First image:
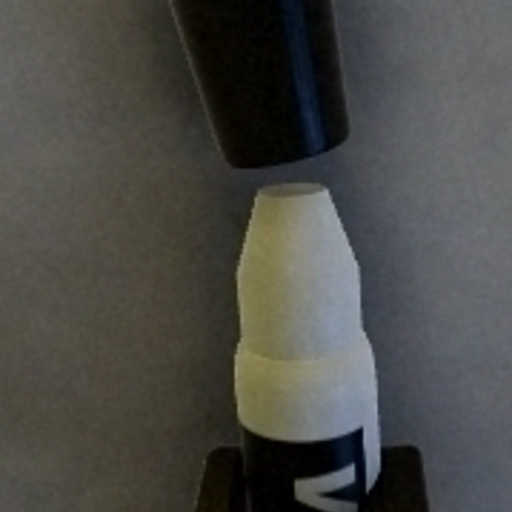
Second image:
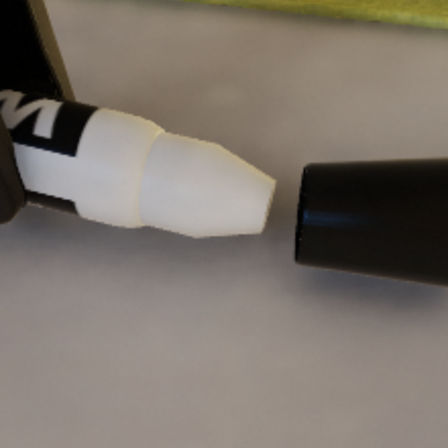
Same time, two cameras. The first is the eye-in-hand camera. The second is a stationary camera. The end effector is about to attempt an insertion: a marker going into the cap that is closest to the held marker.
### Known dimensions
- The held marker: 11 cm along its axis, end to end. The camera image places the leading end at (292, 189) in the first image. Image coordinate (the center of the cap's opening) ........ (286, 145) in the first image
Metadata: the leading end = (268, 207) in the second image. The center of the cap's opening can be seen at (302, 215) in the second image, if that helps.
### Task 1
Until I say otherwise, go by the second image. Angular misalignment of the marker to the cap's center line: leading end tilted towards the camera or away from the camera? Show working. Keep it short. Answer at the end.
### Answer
If it were straight, the marker would be seen about 89° from end-on
It's seen about 93° from end-on
Its tail end leans 93 - 89 = 4° away from the camera, so its leading end points towards the camera
So: towards
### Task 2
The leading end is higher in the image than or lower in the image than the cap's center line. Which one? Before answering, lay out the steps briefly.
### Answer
Leading end at (268, 207), cap at (302, 215)
Gap along the axis ≈ 5.1 mm
Pushed straight in, it lands at (302, 208)
Its miss has a component of 6.1 px up in the image
Scale that way ≈ 6.75 px/mm
Offset = 6.1 / 6.75 = 0.9 mm
So: higher
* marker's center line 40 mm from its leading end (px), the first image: (312, 481)
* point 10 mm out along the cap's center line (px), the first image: (306, 224)
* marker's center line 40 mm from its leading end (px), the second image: (31, 149)
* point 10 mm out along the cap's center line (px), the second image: (236, 211)
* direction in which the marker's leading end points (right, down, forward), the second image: [0.95, 0.27, -0.14]
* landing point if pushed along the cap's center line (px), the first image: (281, 147)
